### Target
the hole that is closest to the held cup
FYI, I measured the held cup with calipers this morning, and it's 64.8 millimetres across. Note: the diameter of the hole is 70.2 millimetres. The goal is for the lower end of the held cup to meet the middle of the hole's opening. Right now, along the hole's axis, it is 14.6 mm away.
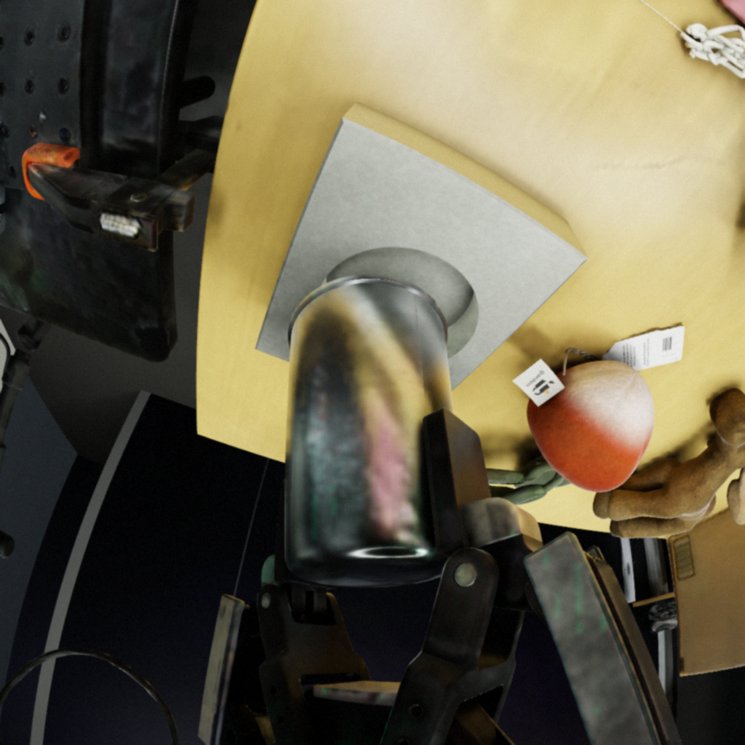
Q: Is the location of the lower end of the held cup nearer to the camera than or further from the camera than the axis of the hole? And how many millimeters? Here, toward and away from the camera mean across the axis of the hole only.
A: 1.6 mm further
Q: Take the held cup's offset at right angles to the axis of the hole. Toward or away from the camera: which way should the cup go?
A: Toward the camera
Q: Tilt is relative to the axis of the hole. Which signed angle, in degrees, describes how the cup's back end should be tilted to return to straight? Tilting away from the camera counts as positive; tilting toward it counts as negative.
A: +2°
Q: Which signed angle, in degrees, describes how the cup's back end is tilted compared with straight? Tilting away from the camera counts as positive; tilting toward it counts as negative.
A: -2°
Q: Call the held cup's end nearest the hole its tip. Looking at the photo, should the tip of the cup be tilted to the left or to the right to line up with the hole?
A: To the right.
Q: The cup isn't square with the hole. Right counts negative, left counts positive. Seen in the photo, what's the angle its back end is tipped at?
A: -8°
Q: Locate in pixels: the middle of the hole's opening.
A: [396, 316]
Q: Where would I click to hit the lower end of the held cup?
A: [367, 339]
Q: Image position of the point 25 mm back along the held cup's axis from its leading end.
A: [369, 388]
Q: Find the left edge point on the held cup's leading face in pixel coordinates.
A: [288, 337]
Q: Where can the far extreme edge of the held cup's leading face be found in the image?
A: [363, 389]
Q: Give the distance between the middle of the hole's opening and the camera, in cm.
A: 16.6 cm
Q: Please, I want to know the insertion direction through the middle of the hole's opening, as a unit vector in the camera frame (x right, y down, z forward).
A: [0.11, -0.77, 0.63]
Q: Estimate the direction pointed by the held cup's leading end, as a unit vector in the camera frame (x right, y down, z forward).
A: [-0.03, -0.76, 0.65]
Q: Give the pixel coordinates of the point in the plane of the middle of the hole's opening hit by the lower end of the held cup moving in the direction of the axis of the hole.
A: [372, 316]
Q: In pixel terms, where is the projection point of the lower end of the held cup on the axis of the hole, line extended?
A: [394, 340]
